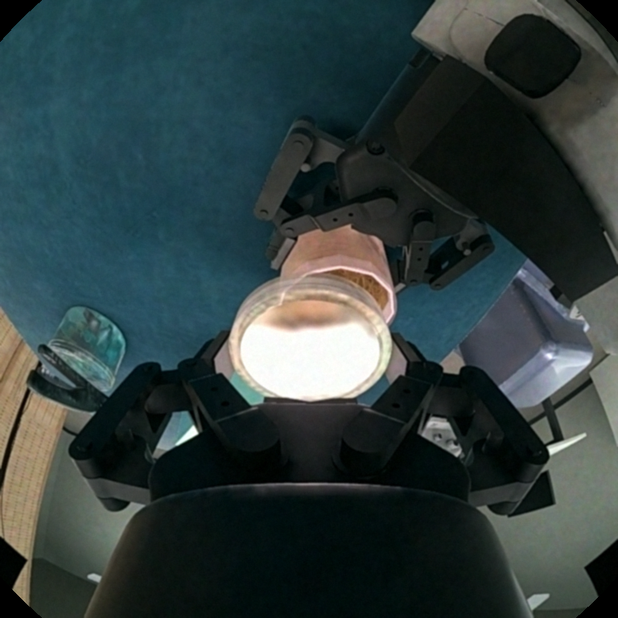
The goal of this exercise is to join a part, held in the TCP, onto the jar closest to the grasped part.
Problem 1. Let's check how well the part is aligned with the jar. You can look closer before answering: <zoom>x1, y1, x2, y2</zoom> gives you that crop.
<zoom>150, 140, 460, 450</zoom>
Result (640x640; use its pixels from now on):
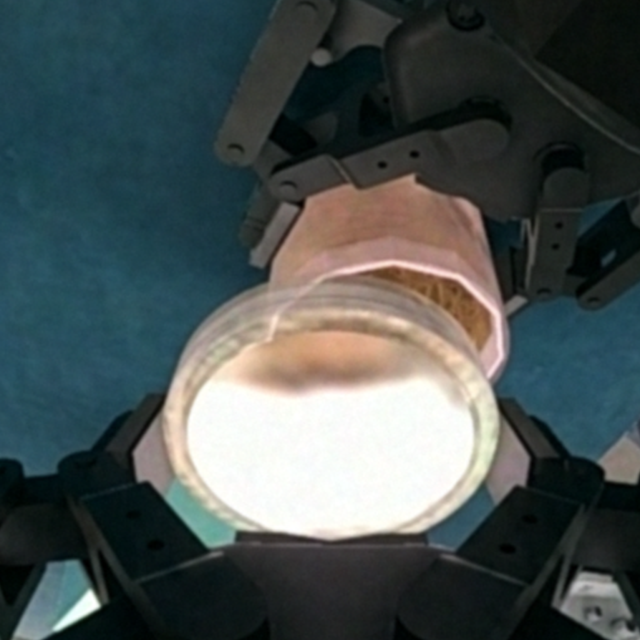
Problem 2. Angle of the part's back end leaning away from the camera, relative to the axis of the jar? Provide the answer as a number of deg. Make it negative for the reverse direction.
-11
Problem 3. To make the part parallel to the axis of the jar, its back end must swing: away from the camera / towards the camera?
Away
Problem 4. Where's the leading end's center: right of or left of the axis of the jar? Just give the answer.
Left
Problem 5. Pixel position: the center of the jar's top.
(381, 357)
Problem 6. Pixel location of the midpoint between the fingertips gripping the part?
(330, 423)
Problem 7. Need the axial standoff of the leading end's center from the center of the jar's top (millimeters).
29.2 mm
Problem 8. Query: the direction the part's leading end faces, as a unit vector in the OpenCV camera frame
[0.01, -0.58, 0.81]
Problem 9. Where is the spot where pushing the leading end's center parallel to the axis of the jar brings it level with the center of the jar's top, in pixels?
(331, 334)
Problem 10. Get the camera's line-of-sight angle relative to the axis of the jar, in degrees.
48°
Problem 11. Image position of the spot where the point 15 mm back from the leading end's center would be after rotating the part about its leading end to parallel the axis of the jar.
(330, 462)
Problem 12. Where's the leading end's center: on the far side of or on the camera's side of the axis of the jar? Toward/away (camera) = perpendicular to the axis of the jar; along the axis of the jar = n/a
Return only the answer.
Camera's side
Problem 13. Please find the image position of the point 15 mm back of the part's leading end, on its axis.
(330, 454)
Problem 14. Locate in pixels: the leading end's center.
(330, 413)
